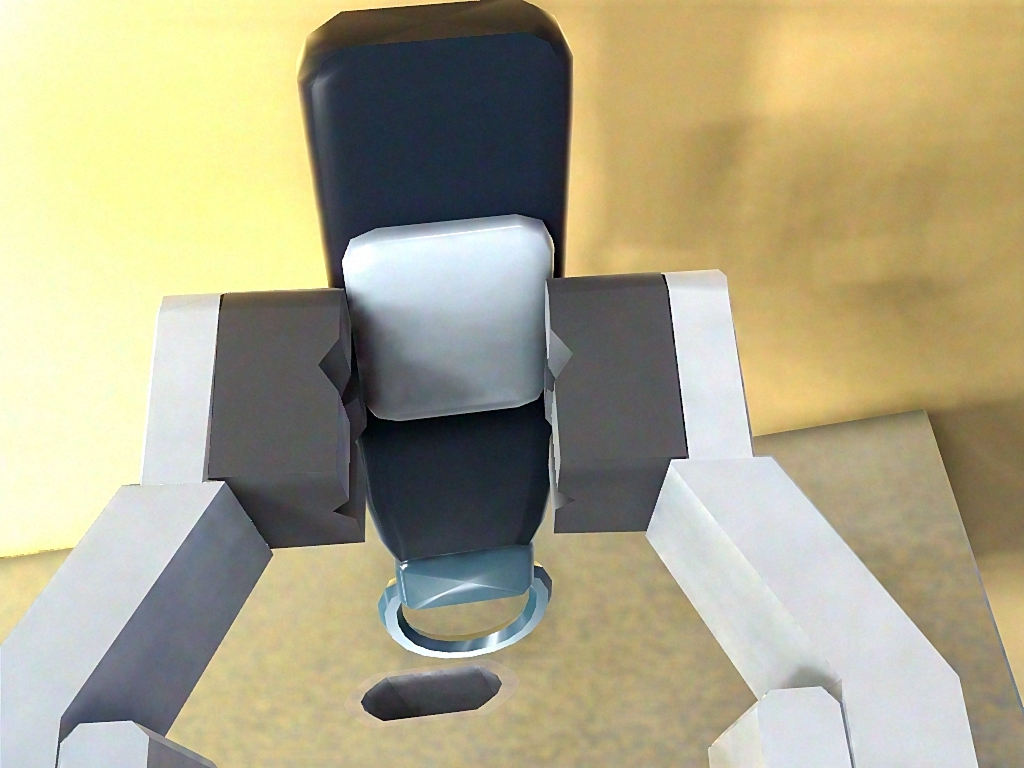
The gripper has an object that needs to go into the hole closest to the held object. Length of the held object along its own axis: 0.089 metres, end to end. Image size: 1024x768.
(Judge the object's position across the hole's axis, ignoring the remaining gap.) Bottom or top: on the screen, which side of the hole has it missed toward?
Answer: bottom

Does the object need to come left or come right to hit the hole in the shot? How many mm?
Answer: Left, 12.3 mm

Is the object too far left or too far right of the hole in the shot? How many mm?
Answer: Right, 12.3 mm

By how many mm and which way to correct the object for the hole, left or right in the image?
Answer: 12.3 mm left

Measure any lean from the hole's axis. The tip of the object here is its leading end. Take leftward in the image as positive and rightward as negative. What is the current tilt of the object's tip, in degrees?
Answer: 14°

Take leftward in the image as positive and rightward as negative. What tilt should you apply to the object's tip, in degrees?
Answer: -14°

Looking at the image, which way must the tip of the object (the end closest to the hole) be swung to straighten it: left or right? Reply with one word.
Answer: right
